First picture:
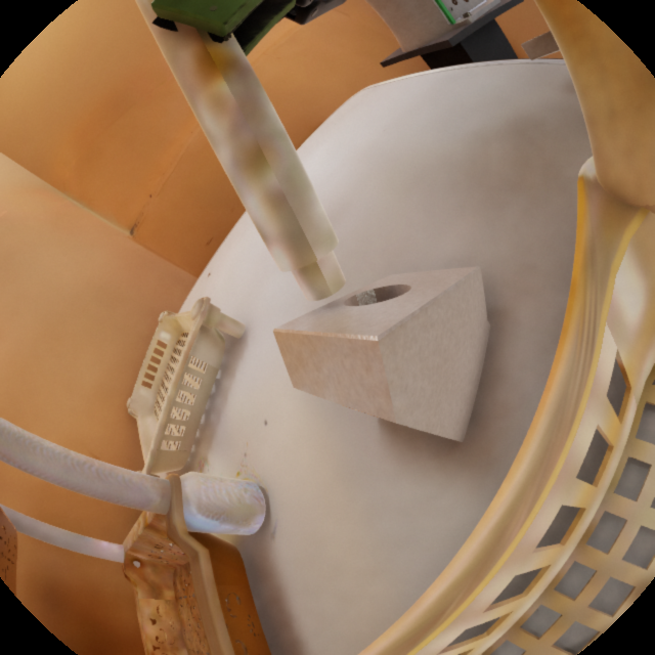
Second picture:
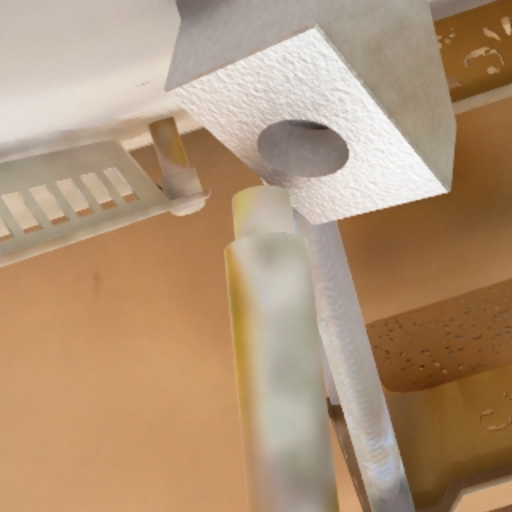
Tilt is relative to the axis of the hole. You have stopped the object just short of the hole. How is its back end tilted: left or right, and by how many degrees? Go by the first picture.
Left, 8°
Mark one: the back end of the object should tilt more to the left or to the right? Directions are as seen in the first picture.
right
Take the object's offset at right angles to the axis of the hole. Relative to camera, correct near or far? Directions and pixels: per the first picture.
Near
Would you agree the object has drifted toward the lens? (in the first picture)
No
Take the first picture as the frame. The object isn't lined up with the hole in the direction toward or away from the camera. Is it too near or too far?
Too far
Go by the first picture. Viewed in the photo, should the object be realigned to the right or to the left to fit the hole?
Right
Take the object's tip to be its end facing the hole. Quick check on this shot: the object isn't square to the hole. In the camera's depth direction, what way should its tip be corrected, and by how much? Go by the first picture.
Toward the camera, 16°
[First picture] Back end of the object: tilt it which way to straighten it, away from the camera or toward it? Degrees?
Away from the camera, 16°
